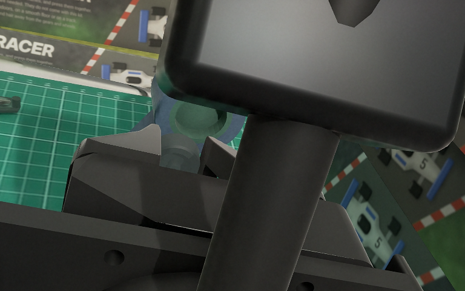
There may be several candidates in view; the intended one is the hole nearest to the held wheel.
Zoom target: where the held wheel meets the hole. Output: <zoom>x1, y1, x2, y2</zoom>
<zoom>70, 30, 290, 250</zoom>
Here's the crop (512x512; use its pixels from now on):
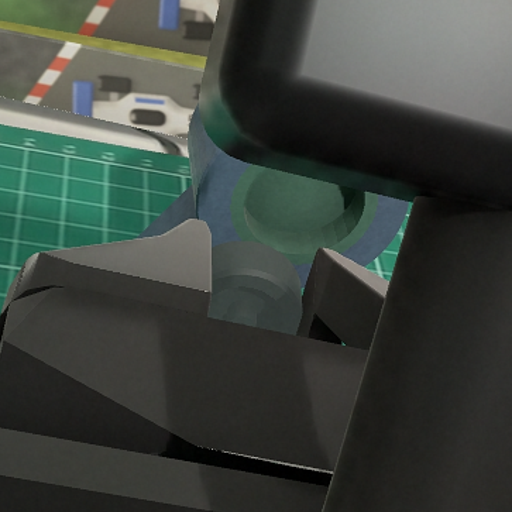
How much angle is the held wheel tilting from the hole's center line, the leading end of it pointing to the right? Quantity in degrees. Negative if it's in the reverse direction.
5
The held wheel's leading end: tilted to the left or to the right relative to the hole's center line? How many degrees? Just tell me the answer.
5 deg right
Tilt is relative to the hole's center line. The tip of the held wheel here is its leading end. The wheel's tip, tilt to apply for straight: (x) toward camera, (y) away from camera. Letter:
x
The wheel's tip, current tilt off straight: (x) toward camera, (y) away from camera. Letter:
y
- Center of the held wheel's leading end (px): (242, 289)
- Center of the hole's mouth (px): (305, 205)
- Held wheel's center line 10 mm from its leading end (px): (241, 320)
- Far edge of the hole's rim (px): (313, 252)
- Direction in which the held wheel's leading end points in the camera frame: [-0.09, -0.51, 0.85]
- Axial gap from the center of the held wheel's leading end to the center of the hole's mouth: 21.1 mm
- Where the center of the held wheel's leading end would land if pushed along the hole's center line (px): (231, 222)
